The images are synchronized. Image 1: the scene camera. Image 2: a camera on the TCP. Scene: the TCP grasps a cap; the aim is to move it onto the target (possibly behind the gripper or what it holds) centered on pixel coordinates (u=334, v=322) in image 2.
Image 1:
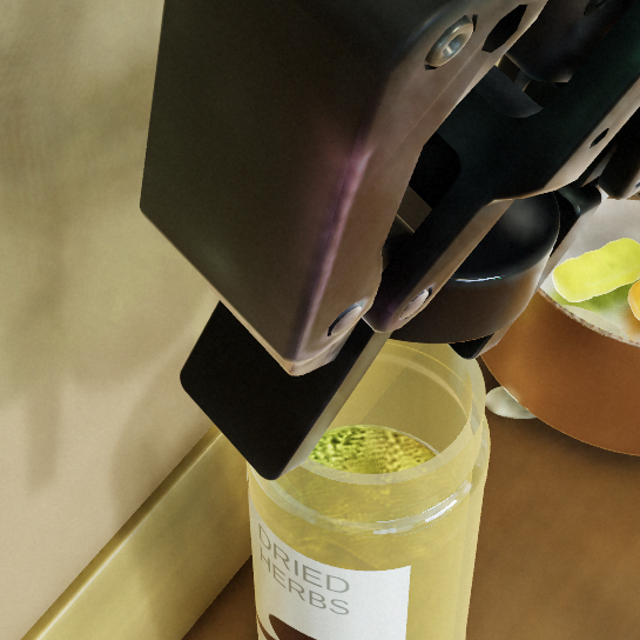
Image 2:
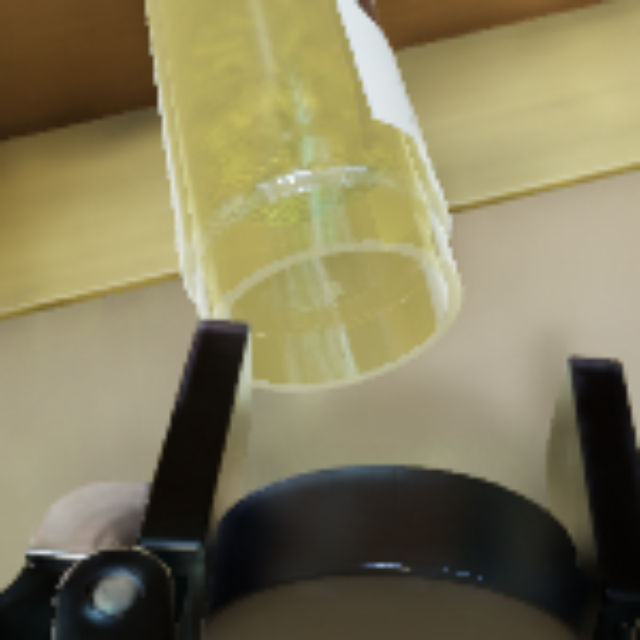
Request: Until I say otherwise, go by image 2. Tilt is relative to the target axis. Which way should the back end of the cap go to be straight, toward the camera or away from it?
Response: Away from the camera, by 8°.
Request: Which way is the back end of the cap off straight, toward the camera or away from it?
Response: Toward the camera, by 8°.
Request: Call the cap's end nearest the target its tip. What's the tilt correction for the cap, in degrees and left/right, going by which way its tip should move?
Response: 14° left
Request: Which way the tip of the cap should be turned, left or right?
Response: It should be turned to the left.
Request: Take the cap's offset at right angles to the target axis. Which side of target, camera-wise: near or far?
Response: Near.
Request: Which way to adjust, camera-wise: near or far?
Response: Far.
